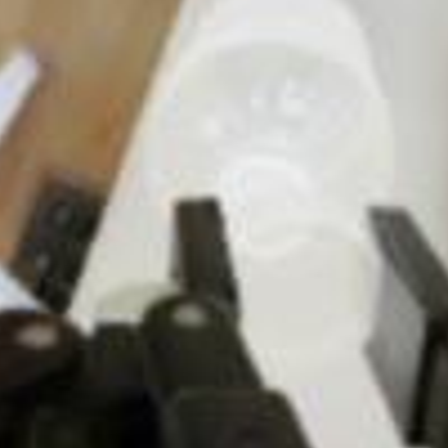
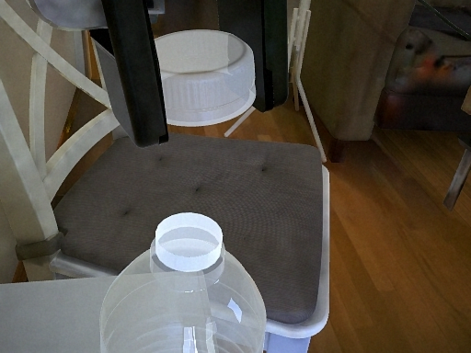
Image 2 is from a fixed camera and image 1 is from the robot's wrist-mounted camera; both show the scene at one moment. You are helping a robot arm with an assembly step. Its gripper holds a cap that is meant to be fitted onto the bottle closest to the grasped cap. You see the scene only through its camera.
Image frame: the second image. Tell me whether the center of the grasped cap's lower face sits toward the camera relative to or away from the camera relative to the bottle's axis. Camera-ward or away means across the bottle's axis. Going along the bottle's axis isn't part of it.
toward

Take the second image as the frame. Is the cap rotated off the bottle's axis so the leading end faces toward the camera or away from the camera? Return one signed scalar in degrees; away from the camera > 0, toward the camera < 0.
+5

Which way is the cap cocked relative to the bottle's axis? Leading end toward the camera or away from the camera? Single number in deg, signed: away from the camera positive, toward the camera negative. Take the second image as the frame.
+5

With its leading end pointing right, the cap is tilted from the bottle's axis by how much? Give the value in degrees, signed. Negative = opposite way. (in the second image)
+8

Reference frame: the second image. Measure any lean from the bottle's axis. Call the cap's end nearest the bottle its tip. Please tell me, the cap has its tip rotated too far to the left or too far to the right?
Too far to the right.

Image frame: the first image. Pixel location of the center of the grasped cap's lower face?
(286, 270)

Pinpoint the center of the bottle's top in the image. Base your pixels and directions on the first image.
(263, 212)

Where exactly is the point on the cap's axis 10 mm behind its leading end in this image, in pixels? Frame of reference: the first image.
(297, 295)

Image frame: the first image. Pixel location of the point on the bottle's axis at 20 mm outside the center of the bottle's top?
(260, 246)

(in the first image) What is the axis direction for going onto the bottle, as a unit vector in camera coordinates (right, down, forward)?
[0.17, -0.30, 0.94]

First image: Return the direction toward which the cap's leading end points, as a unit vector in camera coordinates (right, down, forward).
[0.01, -0.29, 0.96]

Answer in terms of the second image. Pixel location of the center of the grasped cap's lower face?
(198, 95)

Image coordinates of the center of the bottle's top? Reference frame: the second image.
(189, 233)

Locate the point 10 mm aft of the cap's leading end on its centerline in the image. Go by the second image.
(194, 56)

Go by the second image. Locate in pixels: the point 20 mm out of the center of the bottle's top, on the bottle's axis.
(192, 183)

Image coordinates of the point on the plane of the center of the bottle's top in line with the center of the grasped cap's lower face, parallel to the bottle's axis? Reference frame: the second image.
(188, 255)

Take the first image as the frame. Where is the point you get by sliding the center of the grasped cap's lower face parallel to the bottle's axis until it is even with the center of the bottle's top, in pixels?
(288, 173)
